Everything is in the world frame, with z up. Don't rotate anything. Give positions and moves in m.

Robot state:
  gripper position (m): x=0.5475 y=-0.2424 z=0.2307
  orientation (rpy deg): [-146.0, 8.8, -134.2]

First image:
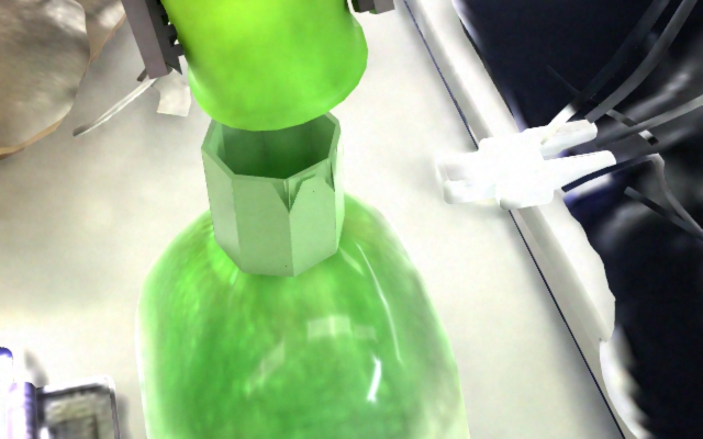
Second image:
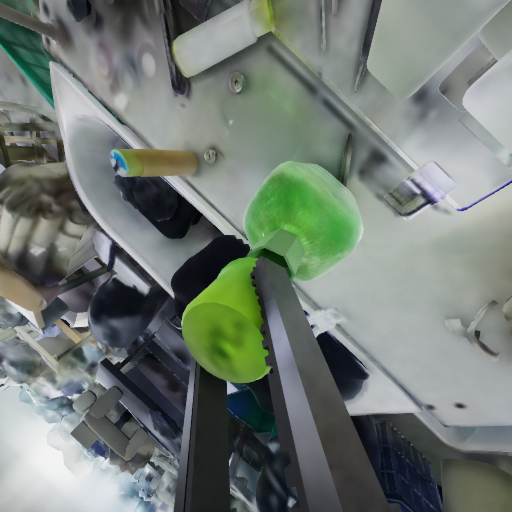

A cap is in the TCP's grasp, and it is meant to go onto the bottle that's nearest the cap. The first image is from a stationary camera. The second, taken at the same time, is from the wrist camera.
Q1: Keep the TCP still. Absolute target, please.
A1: x=0.5475 y=-0.2424 z=0.2307
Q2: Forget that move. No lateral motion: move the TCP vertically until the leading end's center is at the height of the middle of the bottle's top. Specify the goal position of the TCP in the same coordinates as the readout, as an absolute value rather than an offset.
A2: x=0.5475 y=-0.2424 z=0.2134
